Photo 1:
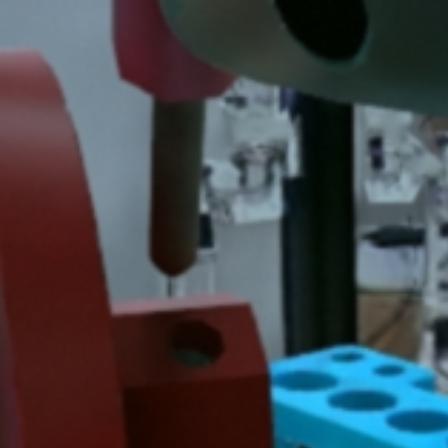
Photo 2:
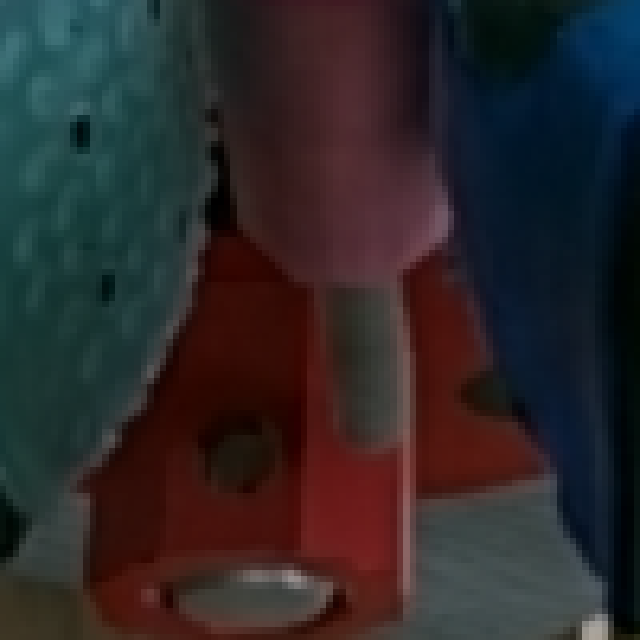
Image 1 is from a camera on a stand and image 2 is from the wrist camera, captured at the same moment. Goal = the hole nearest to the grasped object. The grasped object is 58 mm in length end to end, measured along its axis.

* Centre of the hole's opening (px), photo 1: (195, 344)
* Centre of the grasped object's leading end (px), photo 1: (172, 266)
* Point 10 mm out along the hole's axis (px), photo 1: (206, 282)
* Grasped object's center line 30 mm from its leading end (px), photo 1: (181, 58)
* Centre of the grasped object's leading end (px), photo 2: (372, 431)
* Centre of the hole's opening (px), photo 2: (237, 451)
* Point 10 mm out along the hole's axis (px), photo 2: (221, 394)
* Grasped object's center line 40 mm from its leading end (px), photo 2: (340, 102)
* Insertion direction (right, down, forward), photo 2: [-0.02, 0.58, 0.82]
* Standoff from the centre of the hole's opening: 1.3 mm
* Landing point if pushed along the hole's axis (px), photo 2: (373, 438)
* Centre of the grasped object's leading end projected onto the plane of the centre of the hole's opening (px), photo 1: (171, 273)

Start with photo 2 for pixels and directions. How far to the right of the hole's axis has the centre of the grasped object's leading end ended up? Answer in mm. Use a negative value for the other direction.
9.1

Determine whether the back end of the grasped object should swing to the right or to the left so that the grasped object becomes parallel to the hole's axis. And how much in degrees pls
Left, 2°

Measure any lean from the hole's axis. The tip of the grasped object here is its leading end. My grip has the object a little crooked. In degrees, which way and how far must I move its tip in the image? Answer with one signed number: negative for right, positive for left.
-2°

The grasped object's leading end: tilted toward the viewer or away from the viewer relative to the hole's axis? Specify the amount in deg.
Toward, 4°

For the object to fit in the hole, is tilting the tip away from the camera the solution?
Yes

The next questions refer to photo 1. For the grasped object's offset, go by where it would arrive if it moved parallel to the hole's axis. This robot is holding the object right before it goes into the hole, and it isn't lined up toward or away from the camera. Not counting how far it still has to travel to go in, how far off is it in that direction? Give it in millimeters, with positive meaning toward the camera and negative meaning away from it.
-8.5 mm

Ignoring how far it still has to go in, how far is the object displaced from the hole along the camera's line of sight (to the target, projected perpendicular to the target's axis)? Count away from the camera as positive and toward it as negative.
+8.5 mm

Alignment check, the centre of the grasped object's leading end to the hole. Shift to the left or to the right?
Right

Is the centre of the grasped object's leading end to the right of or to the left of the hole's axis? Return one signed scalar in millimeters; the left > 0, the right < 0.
3.6
